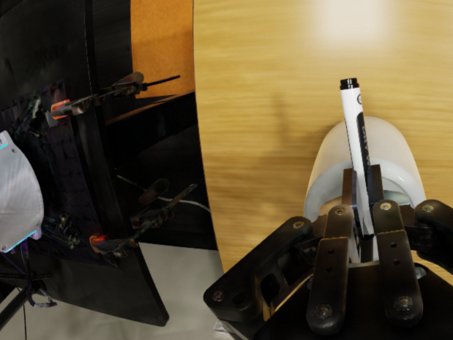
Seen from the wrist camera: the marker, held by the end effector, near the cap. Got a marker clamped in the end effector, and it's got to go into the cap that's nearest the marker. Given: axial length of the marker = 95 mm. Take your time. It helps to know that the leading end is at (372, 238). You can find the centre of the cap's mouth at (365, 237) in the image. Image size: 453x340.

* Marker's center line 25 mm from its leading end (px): (366, 201)
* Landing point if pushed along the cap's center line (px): (372, 243)
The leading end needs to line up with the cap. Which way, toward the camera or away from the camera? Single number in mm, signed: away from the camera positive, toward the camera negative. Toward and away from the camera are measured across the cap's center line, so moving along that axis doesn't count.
7.3
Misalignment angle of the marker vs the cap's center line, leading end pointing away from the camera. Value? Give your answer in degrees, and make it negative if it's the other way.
-3.1
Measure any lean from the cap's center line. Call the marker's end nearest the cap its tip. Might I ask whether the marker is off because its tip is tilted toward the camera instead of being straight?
Yes
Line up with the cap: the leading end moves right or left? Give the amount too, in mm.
Left, 4.4 mm
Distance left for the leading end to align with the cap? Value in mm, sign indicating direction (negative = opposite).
4.4
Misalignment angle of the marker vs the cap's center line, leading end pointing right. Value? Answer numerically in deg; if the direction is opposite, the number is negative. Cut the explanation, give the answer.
7.1
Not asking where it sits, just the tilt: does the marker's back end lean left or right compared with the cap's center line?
Left
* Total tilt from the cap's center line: 7.8°
